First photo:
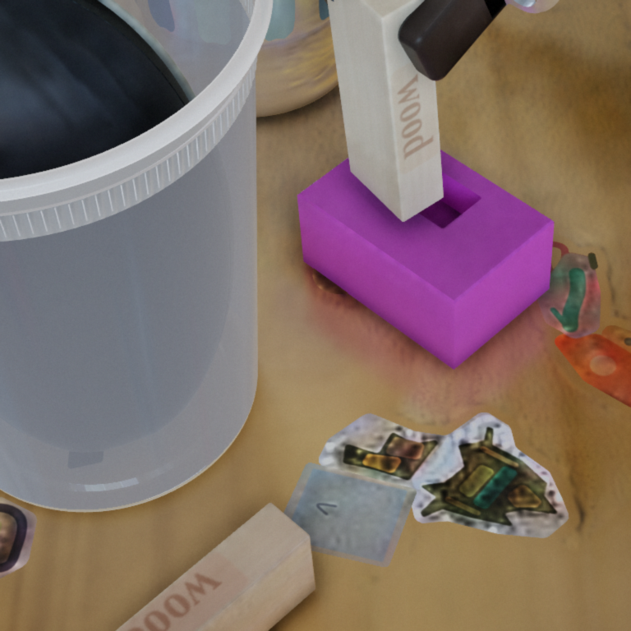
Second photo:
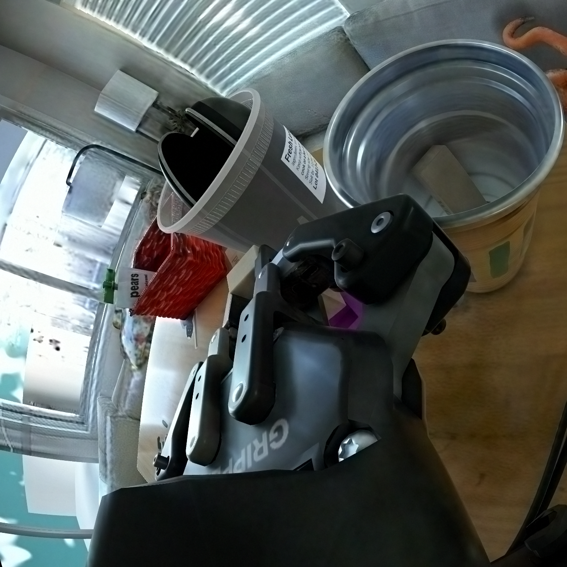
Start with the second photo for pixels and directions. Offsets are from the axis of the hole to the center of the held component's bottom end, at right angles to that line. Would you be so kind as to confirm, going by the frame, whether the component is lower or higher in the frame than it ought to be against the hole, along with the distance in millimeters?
Higher, 7 mm

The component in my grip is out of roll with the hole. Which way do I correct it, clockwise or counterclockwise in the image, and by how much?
Counterclockwise, by 9.7°.

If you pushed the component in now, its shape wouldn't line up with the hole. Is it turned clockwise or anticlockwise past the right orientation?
It's turned clockwise past it.

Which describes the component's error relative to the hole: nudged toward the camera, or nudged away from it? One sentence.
It's nudged away from the camera.

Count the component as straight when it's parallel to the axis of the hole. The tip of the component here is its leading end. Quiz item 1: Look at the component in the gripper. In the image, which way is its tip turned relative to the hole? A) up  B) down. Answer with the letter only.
B

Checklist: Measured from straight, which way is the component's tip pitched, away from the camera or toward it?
The tip is pitched 4.0° toward the camera.

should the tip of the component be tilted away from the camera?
yes
